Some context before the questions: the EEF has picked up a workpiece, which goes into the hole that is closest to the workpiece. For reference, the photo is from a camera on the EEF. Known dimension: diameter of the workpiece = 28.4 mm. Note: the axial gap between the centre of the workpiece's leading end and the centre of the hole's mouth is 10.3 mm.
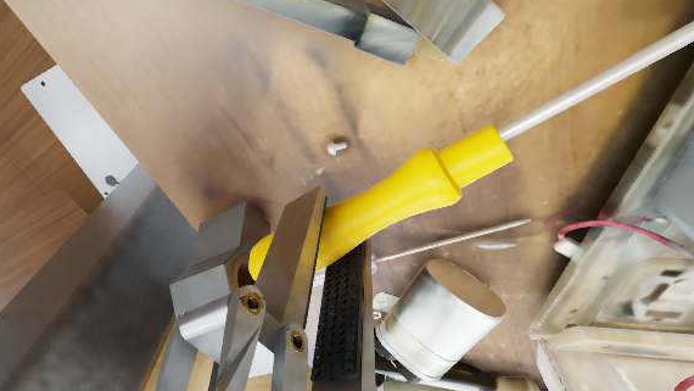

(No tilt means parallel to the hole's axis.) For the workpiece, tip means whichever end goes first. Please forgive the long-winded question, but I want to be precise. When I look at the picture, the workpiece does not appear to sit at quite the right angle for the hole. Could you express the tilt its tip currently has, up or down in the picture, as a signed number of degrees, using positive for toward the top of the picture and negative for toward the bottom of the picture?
-7°
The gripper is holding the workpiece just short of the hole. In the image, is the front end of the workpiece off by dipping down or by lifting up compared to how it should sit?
down
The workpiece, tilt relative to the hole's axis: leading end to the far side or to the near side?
Far side
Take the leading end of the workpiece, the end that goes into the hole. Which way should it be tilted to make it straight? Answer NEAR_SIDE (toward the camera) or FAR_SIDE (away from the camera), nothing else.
NEAR_SIDE
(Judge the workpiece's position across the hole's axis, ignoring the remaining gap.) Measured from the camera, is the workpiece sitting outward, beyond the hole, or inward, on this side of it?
Inward
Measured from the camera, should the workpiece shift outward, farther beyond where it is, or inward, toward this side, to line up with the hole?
Outward
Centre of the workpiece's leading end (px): [257, 271]
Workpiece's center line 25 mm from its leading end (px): [292, 252]
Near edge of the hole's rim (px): [239, 292]
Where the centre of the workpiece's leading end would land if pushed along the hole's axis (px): [243, 276]
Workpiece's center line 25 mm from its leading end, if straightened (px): [297, 257]
